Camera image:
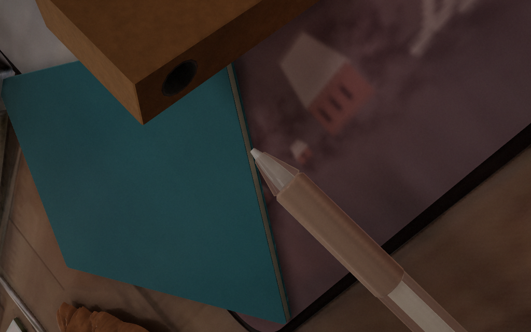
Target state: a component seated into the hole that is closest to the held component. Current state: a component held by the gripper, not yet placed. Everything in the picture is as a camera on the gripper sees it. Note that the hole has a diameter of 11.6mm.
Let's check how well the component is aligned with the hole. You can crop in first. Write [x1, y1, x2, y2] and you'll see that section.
[110, 30, 350, 270]
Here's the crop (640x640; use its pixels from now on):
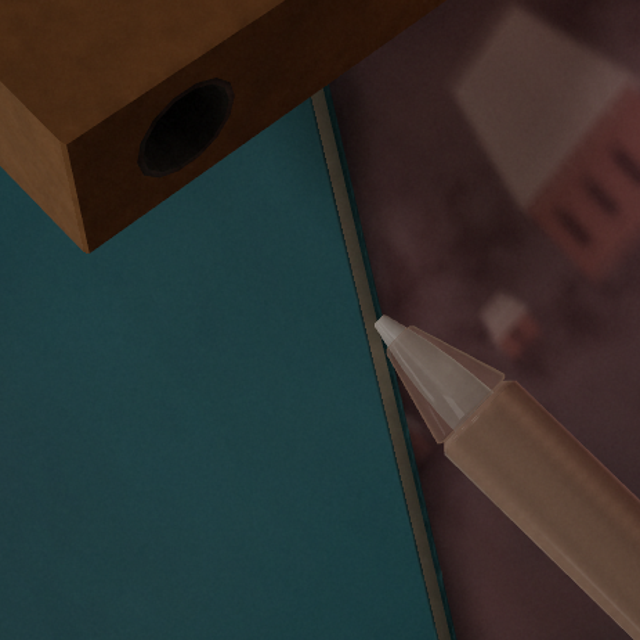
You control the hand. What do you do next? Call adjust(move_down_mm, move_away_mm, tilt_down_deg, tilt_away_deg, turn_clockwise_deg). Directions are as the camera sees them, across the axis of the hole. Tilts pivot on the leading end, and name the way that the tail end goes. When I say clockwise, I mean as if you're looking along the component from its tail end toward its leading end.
adjust(-0.3, -2.9, 0, -7, 0)
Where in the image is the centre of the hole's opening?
[186, 128]
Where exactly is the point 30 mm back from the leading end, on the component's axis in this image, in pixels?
[593, 527]
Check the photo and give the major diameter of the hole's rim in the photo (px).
110 px
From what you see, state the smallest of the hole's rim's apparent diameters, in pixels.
52 px
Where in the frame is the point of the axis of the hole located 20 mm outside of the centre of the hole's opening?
[317, 256]
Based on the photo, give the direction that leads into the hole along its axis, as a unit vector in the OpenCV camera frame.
[-0.70, -0.68, 0.21]
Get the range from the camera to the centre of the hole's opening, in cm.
13.2 cm
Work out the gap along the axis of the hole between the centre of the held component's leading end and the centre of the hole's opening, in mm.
28 mm
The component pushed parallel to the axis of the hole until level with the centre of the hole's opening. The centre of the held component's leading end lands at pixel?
[194, 139]
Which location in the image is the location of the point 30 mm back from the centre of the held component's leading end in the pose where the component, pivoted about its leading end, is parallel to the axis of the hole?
[594, 529]
